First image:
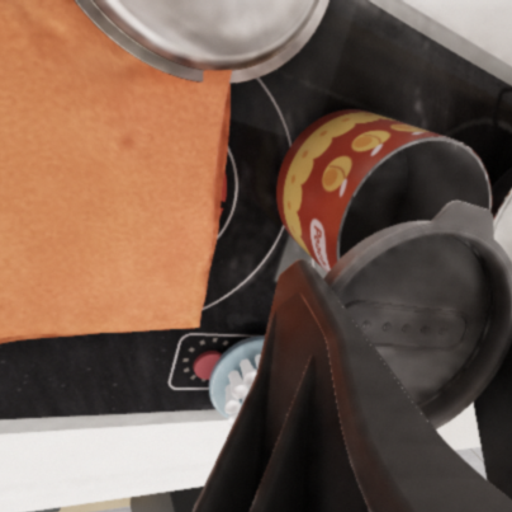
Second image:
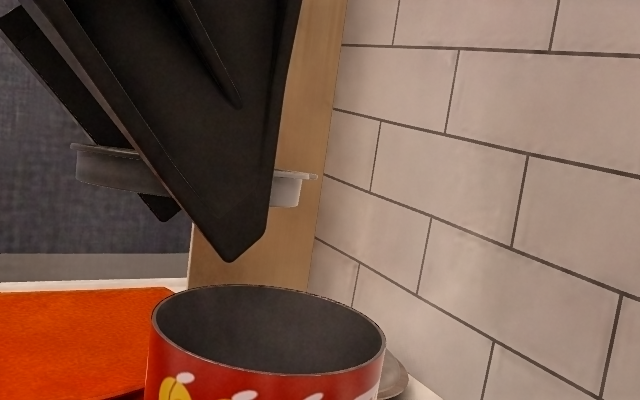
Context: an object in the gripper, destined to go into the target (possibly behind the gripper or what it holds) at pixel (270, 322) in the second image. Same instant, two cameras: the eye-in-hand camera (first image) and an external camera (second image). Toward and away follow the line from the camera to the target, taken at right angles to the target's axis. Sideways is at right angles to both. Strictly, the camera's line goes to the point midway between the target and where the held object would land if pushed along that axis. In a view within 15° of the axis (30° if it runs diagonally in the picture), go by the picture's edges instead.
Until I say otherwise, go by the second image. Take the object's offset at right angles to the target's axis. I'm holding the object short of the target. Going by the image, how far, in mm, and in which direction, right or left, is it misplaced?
26.7 mm, left
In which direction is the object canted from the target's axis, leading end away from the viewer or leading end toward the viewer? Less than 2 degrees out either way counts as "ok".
Toward
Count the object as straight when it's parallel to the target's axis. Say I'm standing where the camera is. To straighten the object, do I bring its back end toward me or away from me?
Toward
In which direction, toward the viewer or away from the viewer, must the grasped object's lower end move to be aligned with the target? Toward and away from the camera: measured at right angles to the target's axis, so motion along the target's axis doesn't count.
Toward
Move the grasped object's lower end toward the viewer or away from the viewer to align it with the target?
Toward
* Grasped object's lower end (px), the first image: [403, 325]
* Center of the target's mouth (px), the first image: [420, 232]
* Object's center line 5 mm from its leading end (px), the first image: [412, 333]
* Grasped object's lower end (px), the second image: [190, 193]
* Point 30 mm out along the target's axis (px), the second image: [285, 218]
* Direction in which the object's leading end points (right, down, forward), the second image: [-0.13, 0.99, 0.05]
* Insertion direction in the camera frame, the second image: [-0.14, 0.98, 0.17]
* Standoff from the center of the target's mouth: 31.3 mm
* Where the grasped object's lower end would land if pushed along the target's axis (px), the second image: [178, 298]
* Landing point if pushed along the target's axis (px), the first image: [350, 276]
